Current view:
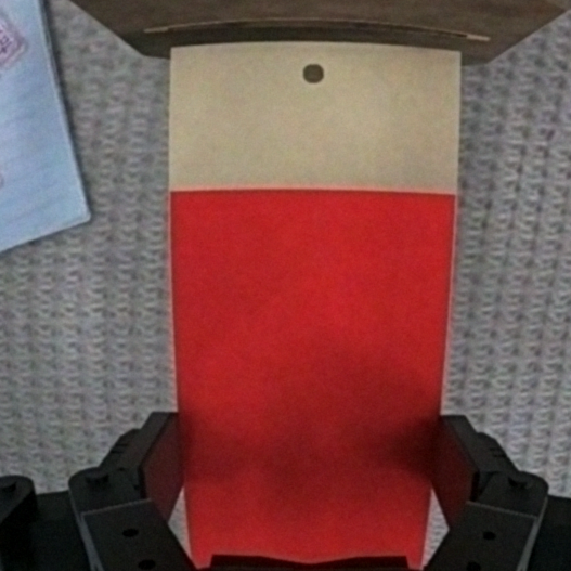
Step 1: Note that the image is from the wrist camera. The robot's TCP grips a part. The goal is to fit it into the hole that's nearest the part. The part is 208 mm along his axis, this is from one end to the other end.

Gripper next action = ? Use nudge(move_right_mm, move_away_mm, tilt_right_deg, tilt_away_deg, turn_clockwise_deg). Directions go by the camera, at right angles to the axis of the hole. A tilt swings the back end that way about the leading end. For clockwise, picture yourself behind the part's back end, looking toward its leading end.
nudge(0.1, 1.6, 0, 0, 0)
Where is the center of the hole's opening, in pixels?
x=317, y=23
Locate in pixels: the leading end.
x=316, y=41
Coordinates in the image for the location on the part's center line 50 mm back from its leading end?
x=311, y=245
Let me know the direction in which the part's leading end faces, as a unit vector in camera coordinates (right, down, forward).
[0.02, -0.95, -0.32]
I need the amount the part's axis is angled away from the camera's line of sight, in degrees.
75°
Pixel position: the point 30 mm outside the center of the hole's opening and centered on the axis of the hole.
x=314, y=141
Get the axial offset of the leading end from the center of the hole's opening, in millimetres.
5.3 mm
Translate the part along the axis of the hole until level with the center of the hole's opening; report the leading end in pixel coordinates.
x=316, y=21
